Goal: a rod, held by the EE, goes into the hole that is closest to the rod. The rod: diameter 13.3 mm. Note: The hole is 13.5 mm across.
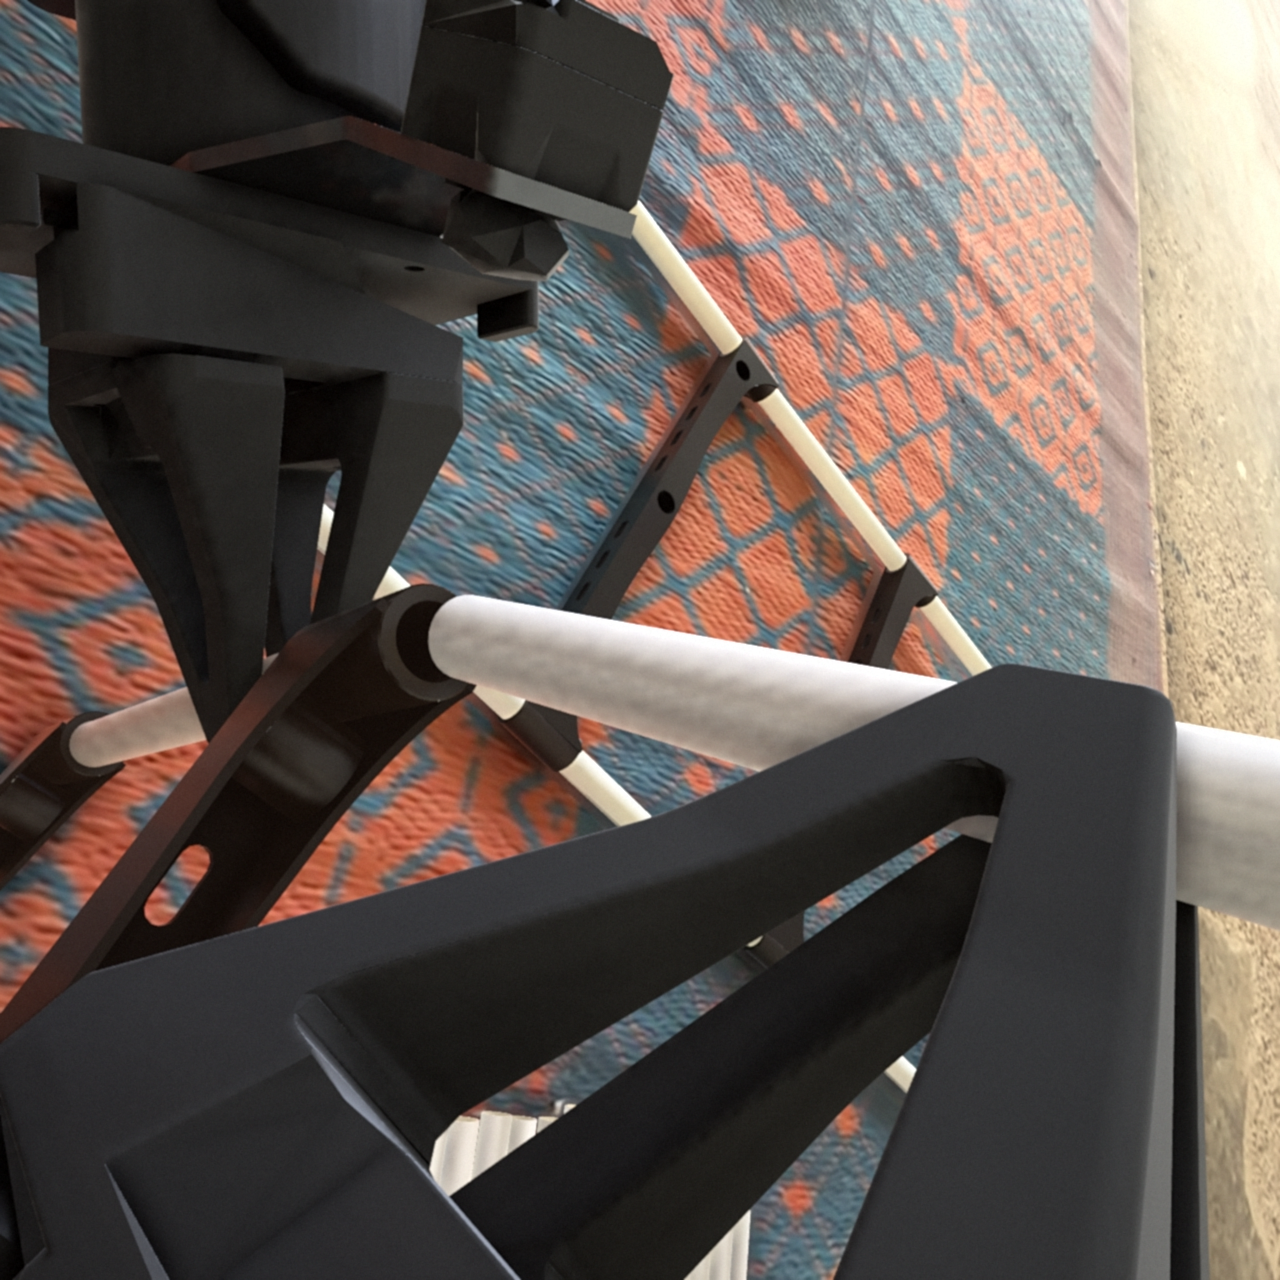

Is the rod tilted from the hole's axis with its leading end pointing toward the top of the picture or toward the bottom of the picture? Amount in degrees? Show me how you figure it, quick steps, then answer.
Leading end at [466, 637]
50 mm back along its center line: [685, 690]
If it were straight, that would be at [698, 566]
The difference has a component of 112.8 px toward the bottom of the picture
At about 8.25 px/mm, that's 112.8 / 8.25 = 13.7 mm
Its tail end leans asin(13.7 / 50) = 16° that way, so its leading end points toward the top of the picture
So: up, 16 deg

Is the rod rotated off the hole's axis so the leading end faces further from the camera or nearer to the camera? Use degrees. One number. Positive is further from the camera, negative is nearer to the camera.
7

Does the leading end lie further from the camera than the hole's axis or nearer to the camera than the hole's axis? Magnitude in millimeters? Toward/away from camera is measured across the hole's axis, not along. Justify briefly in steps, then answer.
Leading end at [466, 637], hole at [432, 641]
Gap along the axis ≈ 7.4 mm
Pushed straight in, it lands at [440, 644]
Its miss has a component of 6.7 px further from the camera
Scale that way ≈ 5.19 px/mm
Offset = 6.7 / 5.19 = 1.3 mm
So: further, 1.3 mm

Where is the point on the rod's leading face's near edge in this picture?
[428, 647]

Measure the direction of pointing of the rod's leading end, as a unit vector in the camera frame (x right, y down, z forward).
[-0.66, -0.13, 0.74]

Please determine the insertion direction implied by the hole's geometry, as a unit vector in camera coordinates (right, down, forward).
[-0.69, 0.17, 0.70]

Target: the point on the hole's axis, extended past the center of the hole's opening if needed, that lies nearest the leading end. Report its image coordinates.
[458, 633]

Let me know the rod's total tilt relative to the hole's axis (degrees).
17 deg
